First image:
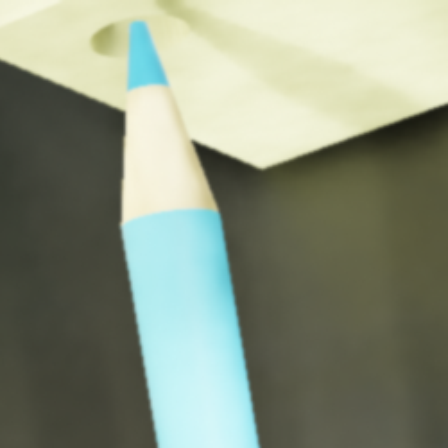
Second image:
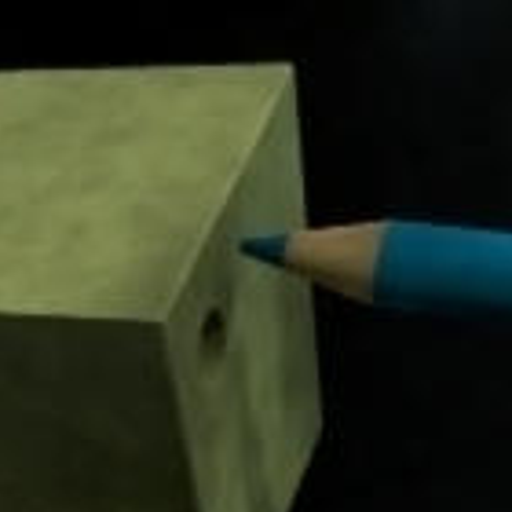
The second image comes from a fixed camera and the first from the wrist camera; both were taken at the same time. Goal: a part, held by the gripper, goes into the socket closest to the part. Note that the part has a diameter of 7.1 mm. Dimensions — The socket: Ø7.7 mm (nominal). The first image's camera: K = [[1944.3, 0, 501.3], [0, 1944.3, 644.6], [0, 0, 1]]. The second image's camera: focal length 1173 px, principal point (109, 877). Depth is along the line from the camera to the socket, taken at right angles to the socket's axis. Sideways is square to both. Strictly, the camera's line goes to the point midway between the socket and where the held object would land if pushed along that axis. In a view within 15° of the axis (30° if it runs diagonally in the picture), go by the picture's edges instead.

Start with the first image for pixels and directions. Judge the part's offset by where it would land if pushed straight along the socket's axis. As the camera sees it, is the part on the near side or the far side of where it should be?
the near side
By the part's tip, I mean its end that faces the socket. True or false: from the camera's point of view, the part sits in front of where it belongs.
True
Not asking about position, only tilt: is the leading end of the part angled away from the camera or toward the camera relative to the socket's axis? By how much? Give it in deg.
toward, 4°
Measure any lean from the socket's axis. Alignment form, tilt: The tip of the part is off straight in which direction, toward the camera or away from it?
The tip is off straight by 4° toward the camera.
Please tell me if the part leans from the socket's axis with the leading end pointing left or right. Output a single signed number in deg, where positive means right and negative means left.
+3
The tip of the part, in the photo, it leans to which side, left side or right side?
right
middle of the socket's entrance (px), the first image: (139, 36)
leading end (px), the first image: (137, 20)
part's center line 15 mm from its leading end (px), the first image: (171, 227)
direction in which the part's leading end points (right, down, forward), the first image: [-0.16, -0.99, -0.02]
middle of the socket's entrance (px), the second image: (212, 348)
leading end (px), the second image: (239, 245)
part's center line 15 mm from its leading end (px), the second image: (389, 265)
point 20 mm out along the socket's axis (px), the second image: (408, 360)
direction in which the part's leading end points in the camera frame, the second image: [-0.89, -0.31, 0.35]
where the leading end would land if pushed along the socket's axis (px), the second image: (214, 245)
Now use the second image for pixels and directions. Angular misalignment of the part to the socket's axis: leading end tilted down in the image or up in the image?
up
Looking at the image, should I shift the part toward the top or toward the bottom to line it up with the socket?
Shift it toward the bottom of the image.
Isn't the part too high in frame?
Yes
